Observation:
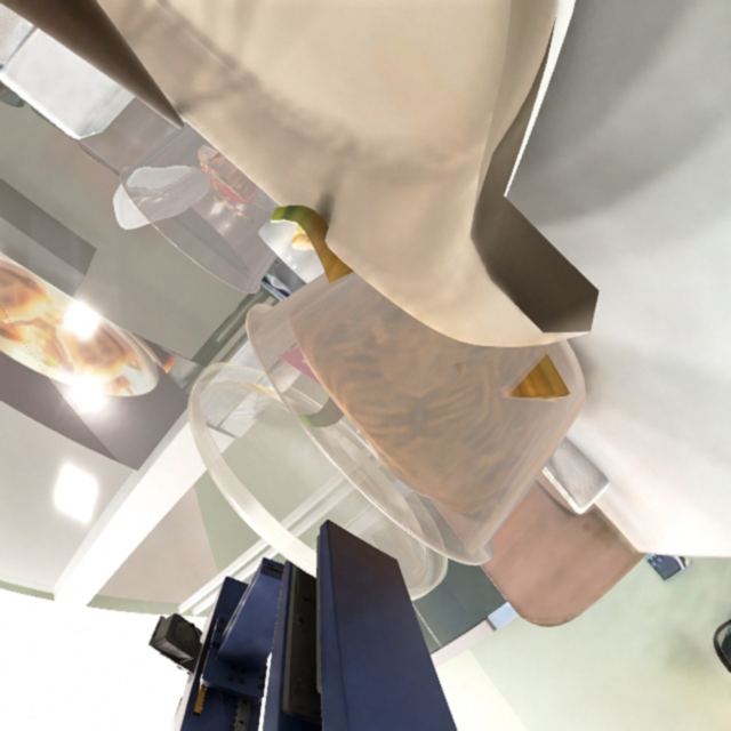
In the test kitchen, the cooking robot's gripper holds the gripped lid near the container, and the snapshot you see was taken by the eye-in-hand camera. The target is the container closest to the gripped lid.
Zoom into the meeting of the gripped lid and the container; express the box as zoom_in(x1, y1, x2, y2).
zoom_in(200, 290, 640, 730)
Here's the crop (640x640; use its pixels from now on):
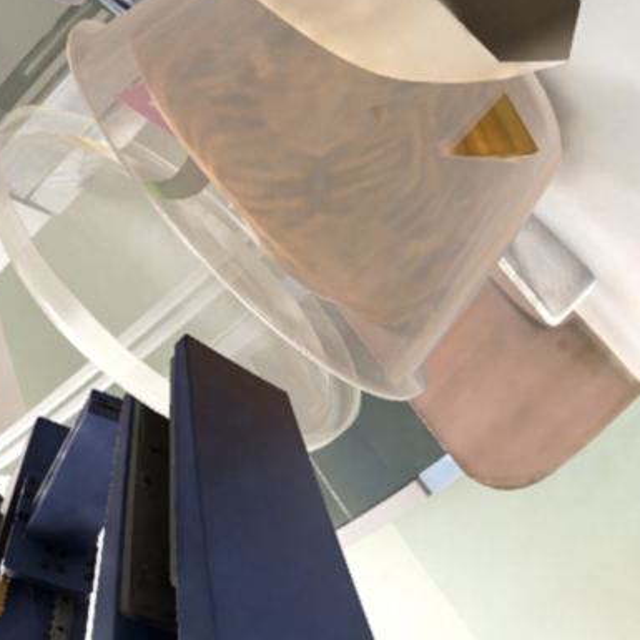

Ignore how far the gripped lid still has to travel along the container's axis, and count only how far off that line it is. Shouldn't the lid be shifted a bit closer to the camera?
Yes

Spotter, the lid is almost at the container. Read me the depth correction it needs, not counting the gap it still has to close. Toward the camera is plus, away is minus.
+11.0 mm

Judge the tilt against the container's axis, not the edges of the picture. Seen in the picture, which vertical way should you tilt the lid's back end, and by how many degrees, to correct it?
Up, 5.1°

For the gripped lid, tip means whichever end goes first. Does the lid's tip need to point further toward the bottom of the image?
Yes

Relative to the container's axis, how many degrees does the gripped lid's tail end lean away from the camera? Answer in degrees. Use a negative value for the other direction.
0.3

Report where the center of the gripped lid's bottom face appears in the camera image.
[195, 252]

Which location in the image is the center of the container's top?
[256, 201]

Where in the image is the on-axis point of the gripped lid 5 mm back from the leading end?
[184, 264]

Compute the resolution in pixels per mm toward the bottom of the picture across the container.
3.9

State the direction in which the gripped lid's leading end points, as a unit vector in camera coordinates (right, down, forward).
[0.65, -0.76, -0.09]

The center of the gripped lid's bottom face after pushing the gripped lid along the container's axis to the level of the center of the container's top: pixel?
[259, 193]

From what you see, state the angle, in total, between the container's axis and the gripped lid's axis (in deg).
5.2 degrees
